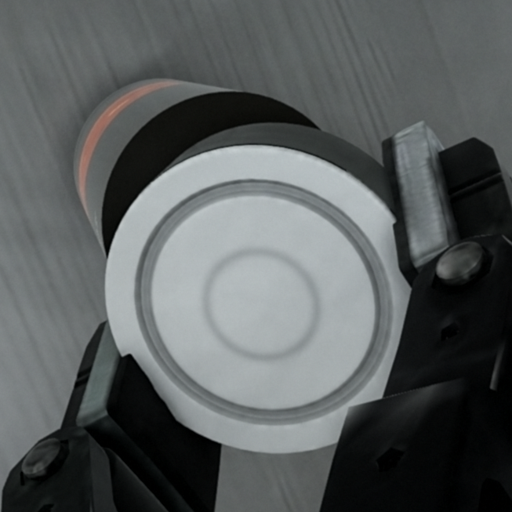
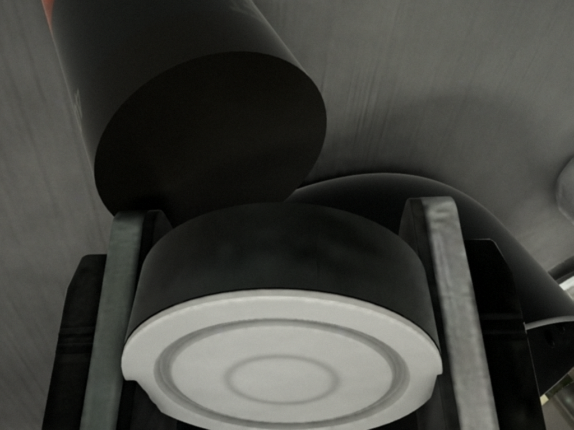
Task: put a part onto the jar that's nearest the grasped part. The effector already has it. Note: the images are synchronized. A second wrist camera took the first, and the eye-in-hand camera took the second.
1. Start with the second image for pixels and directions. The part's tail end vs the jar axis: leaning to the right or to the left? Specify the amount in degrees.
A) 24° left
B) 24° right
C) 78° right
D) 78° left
A
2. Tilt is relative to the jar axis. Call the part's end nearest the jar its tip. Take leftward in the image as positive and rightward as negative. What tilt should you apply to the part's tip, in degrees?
24°
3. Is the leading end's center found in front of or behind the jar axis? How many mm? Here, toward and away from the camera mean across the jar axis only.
3 mm behind
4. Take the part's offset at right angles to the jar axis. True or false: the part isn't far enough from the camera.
False
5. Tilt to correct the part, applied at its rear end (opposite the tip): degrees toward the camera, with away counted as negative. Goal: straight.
-9°
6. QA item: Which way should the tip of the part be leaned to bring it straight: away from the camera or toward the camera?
The tip should be leaned 9° toward the camera.
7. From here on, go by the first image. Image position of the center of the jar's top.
[231, 220]
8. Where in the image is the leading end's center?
[278, 271]
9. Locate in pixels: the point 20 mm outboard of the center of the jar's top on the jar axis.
[258, 241]
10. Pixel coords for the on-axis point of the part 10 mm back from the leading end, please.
[264, 297]
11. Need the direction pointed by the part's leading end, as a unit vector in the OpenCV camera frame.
[0.22, -0.27, 0.94]
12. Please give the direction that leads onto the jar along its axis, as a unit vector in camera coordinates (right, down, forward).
[-0.19, -0.12, 0.97]
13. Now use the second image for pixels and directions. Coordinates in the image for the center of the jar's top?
[219, 159]
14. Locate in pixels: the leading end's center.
[283, 297]
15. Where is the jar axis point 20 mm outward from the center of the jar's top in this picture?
[265, 247]
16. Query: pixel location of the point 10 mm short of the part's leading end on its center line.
[282, 362]
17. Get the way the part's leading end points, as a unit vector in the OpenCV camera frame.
[0.02, -0.75, 0.66]
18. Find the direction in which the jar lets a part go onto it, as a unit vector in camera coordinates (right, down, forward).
[-0.41, -0.71, 0.58]
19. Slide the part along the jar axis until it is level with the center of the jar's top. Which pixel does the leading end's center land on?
[220, 172]
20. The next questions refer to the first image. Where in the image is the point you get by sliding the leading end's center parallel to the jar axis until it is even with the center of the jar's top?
[238, 239]
